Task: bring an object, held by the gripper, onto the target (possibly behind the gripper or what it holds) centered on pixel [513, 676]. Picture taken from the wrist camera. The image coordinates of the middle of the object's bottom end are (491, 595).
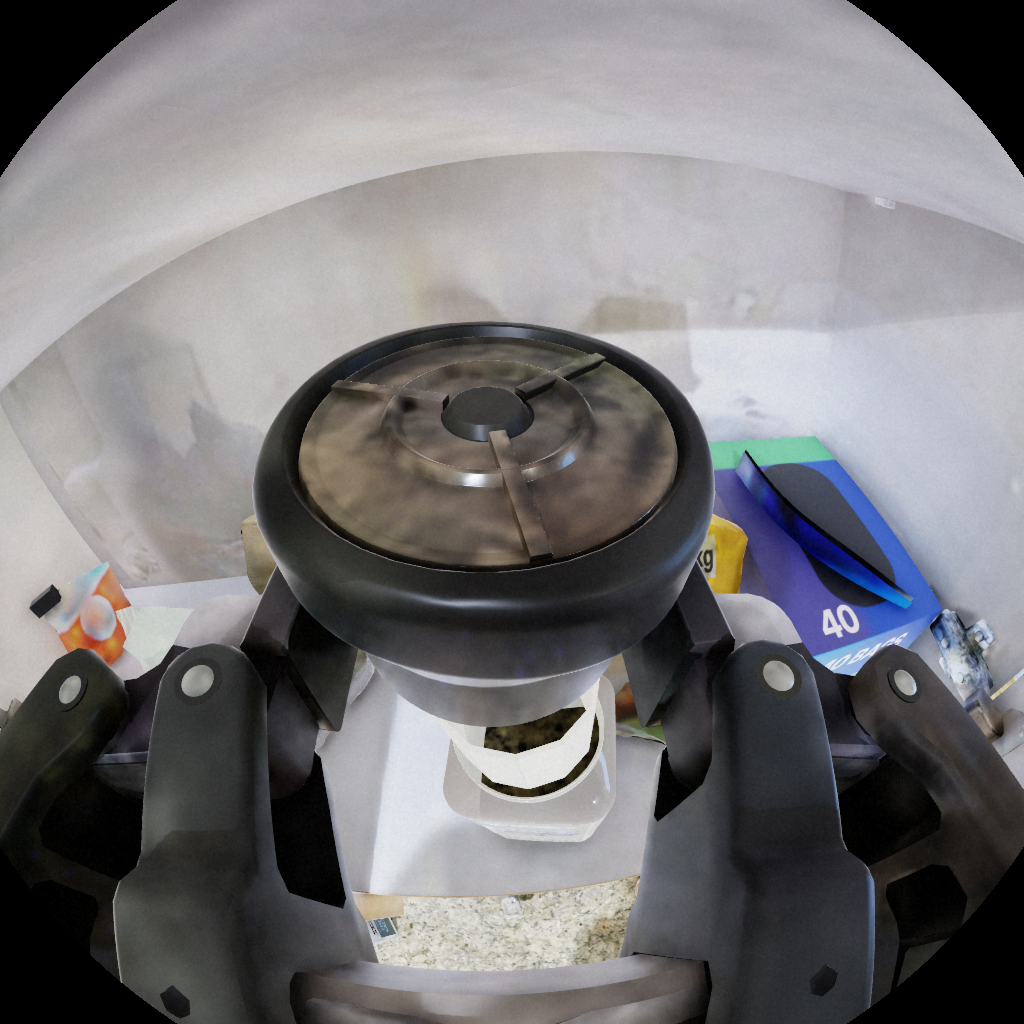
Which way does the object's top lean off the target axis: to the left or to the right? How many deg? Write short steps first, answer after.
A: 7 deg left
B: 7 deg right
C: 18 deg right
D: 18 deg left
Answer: Lower end at (491, 595)
30 mm back along its center line: (488, 462)
If it were straight, that would be at (456, 450)
The difference has a component of 27.7 px to the right
At about 8.11 px/mm, that's 27.7 / 8.11 = 3.4 mm
Its top leans asin(3.4 / 30) = 7° that way, so its lower end points to the left
Answer: B
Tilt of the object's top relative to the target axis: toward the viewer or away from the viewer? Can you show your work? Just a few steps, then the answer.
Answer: Lower end at (491, 595)
30 mm back along its center line: (488, 462)
If it were straight, that would be at (456, 450)
The difference has a component of 15.7 px toward the viewer
At about 4.39 px/mm, that's 15.7 / 4.39 = 3.6 mm
Its top leans asin(3.6 / 30) = 7° that way, so its lower end points away from the viewer
Answer: toward
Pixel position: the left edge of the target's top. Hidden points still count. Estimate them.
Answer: (428, 695)
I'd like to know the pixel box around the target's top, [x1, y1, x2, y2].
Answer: [427, 606, 600, 757]
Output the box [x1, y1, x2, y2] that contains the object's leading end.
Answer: [359, 501, 624, 726]
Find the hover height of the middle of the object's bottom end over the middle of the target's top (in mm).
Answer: 32.6 mm
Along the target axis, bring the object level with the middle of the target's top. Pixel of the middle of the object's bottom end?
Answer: (512, 677)
